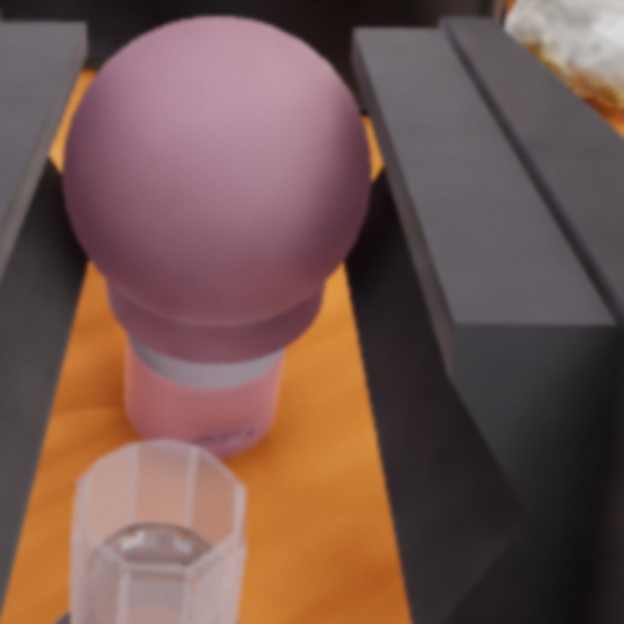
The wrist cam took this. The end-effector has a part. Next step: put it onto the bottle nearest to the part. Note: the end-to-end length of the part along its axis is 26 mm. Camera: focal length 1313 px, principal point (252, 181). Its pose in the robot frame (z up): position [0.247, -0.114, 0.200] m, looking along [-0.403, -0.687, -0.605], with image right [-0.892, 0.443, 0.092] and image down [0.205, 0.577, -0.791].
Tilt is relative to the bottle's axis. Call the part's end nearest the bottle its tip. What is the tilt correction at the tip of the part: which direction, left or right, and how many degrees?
Left, 4°

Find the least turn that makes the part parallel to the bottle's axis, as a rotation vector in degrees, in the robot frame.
[0, -4, 0]

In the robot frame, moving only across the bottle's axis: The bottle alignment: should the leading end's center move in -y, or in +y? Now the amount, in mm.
-y, 0.6 mm

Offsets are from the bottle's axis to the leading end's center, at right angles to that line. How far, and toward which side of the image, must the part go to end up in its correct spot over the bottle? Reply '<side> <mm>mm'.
left 3.3mm

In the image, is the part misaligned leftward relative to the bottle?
No

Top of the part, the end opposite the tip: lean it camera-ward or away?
Away

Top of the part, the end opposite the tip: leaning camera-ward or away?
Camera-ward

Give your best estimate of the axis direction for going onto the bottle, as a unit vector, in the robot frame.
[0.00, 0.00, -1.00]

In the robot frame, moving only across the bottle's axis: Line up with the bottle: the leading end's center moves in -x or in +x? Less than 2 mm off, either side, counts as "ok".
+x

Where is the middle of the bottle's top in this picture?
(161, 502)

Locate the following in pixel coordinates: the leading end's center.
(215, 286)

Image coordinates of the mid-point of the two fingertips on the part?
(218, 147)

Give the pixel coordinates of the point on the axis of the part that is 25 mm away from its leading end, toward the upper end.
(219, 49)

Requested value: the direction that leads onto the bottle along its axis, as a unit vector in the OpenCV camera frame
[-0.09, 0.79, 0.60]

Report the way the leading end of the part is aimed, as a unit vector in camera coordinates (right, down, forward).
[-0.03, 0.78, 0.63]

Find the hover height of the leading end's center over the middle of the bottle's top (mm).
28.8 mm

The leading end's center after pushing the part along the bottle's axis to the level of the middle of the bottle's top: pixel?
(194, 496)
